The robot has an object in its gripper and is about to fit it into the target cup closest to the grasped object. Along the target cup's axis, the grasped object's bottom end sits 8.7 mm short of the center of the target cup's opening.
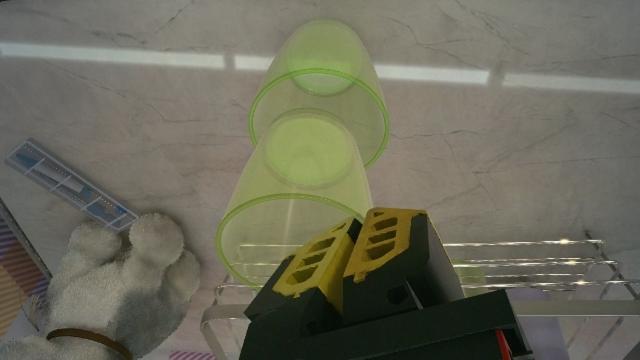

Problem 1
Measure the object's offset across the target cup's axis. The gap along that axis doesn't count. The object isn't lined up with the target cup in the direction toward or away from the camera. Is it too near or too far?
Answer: Too far

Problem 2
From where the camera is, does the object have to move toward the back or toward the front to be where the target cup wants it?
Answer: front

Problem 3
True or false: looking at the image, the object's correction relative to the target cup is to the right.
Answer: True

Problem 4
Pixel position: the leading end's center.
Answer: [309, 145]

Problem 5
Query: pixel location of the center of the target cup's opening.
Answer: [318, 132]

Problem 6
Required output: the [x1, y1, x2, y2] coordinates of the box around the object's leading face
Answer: [263, 106, 355, 179]

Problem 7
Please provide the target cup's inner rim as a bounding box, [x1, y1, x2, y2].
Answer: [252, 73, 384, 180]

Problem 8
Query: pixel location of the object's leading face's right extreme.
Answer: [355, 149]

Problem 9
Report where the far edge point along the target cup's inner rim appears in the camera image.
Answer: [313, 180]

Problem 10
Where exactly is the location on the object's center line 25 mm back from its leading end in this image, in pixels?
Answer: [306, 174]

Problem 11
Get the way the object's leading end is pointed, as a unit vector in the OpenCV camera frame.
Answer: [0.05, -0.67, 0.74]

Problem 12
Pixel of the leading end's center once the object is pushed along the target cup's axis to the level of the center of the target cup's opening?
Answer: [310, 136]
